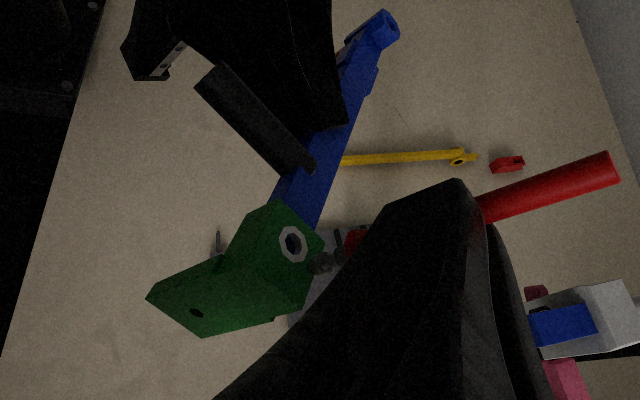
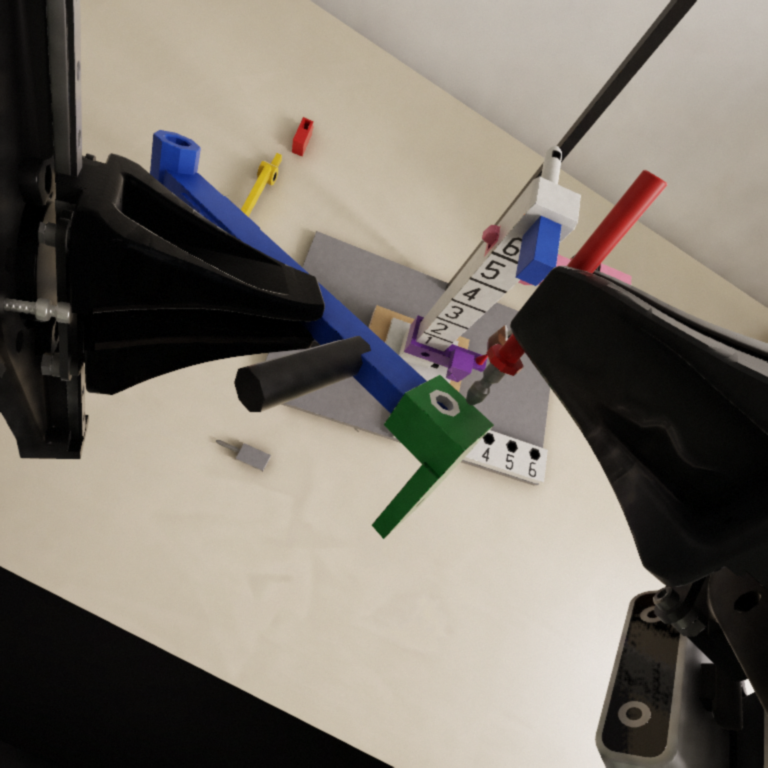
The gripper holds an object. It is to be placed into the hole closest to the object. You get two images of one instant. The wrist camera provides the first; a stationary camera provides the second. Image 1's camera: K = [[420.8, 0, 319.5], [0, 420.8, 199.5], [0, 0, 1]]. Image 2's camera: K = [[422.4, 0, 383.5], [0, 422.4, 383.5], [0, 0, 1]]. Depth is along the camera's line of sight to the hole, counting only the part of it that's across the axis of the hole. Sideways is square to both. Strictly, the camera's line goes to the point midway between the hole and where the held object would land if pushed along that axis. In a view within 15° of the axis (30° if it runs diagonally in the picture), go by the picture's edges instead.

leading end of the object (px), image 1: (308, 268)
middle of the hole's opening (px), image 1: (293, 244)
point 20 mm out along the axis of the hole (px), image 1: (343, 224)
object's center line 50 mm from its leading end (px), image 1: (468, 214)
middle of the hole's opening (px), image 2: (444, 403)
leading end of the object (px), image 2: (469, 402)
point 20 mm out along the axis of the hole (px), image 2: (478, 359)
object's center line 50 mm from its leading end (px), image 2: (571, 278)
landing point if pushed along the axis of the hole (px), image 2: (464, 408)
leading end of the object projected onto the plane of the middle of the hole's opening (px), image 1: (301, 270)
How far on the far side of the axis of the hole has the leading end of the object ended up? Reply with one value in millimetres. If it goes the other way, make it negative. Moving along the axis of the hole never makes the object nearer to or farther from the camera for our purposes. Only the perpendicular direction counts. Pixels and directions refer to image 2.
5.3
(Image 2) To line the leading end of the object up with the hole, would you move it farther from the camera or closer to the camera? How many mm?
closer, 5.3 mm
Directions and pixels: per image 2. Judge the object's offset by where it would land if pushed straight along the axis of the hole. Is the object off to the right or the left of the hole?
It's off to the right.
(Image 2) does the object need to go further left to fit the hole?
yes
